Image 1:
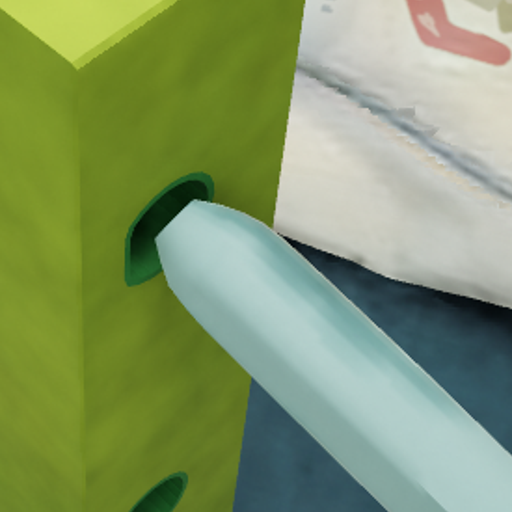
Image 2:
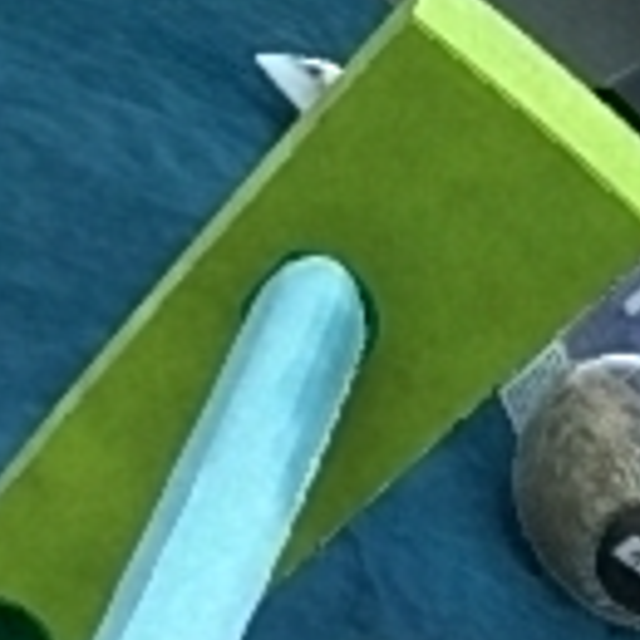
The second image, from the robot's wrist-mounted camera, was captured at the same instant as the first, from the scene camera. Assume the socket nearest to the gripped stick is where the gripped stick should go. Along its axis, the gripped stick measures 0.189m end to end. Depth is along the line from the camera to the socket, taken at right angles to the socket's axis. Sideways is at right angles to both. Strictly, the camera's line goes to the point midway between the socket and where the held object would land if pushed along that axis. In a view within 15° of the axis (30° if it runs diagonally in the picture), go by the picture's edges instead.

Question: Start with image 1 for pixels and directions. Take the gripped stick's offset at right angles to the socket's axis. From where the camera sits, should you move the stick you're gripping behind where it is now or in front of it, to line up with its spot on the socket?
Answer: Behind
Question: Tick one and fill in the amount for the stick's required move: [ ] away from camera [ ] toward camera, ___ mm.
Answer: Away from camera, 7.3 mm
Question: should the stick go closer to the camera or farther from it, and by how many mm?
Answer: farther from the camera, 7.3 mm
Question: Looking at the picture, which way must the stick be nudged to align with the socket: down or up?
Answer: Down
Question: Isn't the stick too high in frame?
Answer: Yes
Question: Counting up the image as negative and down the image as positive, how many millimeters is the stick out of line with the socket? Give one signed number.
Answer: -1.8 mm
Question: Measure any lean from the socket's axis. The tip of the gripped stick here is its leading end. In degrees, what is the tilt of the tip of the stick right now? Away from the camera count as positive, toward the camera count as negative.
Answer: -22°
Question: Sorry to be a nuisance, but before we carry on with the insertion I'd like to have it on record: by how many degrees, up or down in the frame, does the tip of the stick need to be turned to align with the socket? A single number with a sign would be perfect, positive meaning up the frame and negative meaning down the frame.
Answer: -5°
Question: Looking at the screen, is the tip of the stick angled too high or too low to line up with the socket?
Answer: Too high
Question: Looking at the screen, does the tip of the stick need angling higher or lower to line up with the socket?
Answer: Lower
